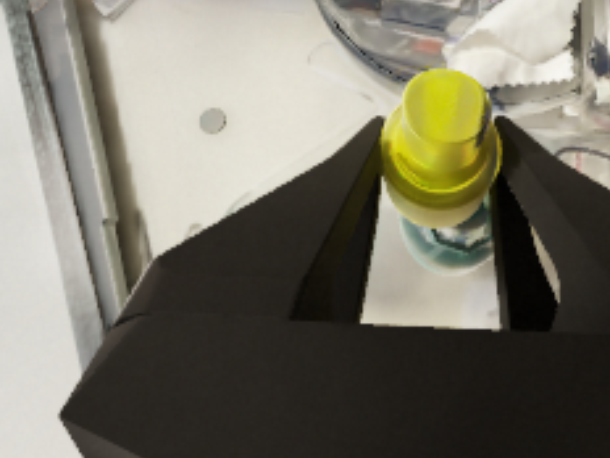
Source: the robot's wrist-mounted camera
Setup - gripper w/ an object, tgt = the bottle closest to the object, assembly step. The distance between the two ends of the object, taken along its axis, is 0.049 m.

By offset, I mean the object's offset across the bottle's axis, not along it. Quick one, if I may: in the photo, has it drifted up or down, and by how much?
Up, 8 mm
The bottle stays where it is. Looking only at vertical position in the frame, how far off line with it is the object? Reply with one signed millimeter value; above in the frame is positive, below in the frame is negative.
+8 mm
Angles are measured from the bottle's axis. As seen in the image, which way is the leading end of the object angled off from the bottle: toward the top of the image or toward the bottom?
bottom
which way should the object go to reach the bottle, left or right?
right
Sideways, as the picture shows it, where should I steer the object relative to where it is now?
Further right
